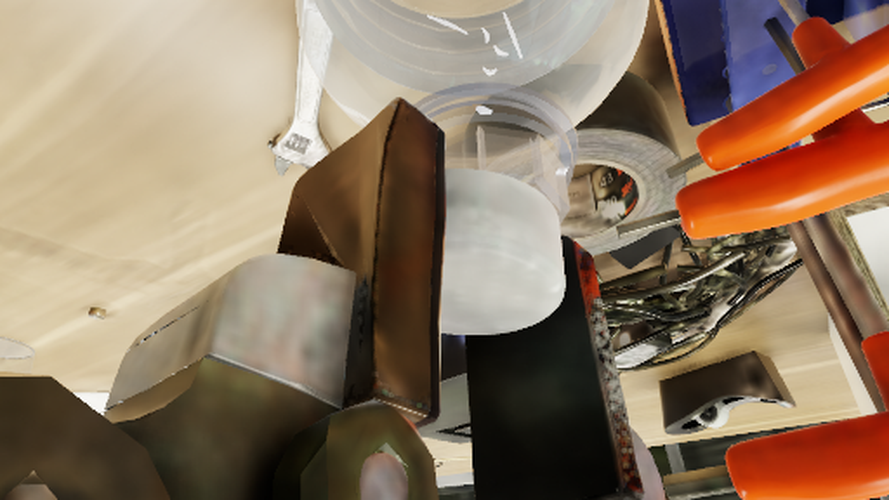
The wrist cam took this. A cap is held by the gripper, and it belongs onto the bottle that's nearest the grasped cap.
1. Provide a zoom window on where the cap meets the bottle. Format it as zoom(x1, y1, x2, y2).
zoom(300, 10, 620, 330)
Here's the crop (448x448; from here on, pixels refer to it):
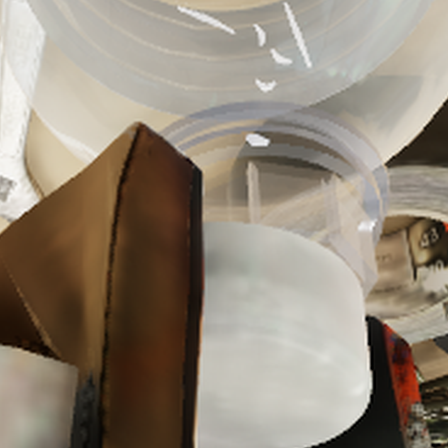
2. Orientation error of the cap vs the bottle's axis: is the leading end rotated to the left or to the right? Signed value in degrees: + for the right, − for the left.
5.3
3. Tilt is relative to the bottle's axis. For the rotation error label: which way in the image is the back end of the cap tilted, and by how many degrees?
Left, 5.3°
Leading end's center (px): [228, 305]
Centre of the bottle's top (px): [268, 292]
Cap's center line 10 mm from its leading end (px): [221, 393]
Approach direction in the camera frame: [-0.01, -0.85, 0.53]
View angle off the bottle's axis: 55.3°
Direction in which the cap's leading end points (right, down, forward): [0.08, -0.85, 0.52]
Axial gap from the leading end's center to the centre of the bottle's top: 1.8 mm
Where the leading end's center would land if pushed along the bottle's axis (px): [228, 291]
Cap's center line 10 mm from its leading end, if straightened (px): [231, 393]
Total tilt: 5.3°
